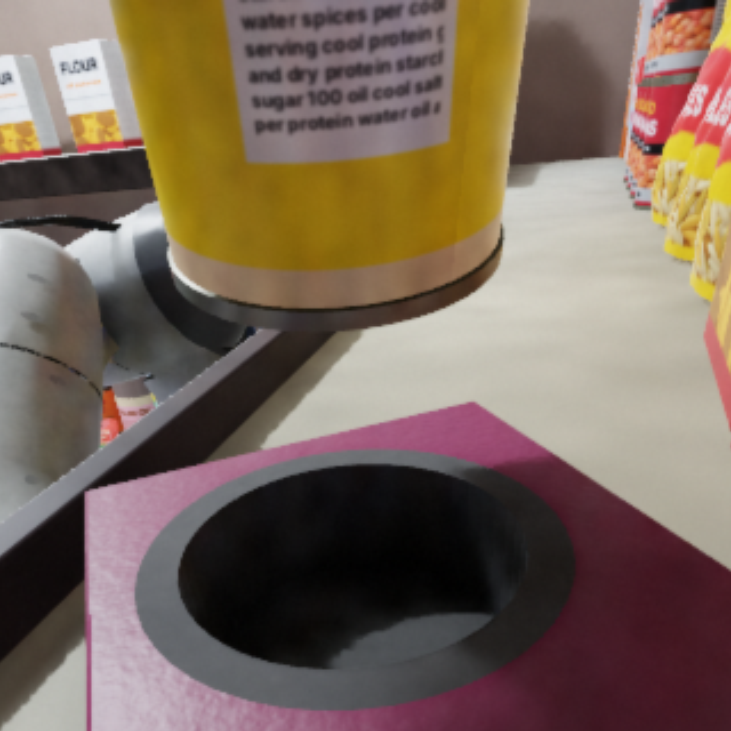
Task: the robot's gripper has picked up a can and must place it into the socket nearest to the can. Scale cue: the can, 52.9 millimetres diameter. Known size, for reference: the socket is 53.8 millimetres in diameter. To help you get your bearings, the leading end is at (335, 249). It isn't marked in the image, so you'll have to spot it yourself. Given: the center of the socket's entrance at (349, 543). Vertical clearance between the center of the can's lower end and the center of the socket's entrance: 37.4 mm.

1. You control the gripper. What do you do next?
Swing the can's top 13 deg farther from the camera, pivoting on its leading end. Move the can 2.1 mm left and 30.2 mm closer to the camera. Then guide it straight in.
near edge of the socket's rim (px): (359, 668)
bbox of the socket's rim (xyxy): [178, 464, 527, 669]
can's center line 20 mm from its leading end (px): (326, 102)
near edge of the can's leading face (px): (342, 331)
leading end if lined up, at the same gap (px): (324, 294)
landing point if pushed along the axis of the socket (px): (353, 456)
